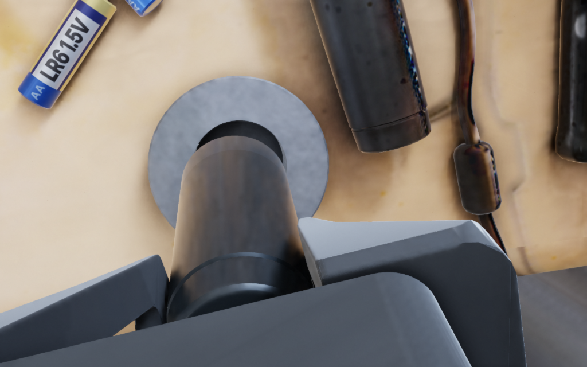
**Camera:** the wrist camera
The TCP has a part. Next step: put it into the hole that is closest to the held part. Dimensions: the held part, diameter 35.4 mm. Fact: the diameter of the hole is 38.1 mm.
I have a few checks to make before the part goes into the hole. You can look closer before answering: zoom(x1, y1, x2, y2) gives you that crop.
zoom(110, 67, 410, 367)
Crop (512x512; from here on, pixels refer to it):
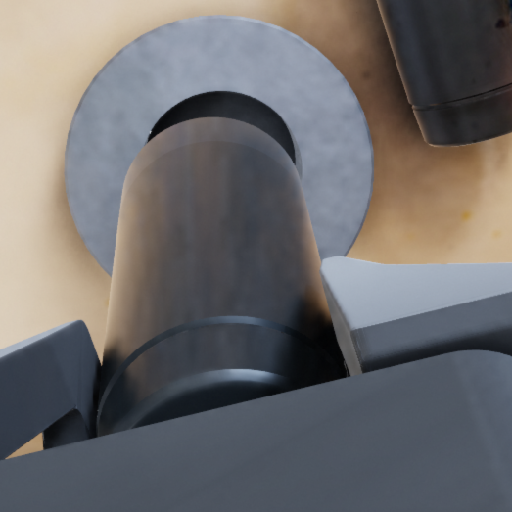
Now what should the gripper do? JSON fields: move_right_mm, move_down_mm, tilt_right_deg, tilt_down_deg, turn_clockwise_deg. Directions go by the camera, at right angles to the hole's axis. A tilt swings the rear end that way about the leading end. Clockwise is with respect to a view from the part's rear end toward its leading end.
{"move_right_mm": 2.3, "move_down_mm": -0.5, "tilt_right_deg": -1, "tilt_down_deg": -13, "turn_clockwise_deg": 0}
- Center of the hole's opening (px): (221, 172)
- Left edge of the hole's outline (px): (139, 173)
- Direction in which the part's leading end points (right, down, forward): [-0.12, -0.39, 0.92]
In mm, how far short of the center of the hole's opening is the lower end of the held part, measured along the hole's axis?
Hard to tell from nearly end-on: roughly 21 to 46 mm. A side view would help.
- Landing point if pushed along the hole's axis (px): (212, 174)
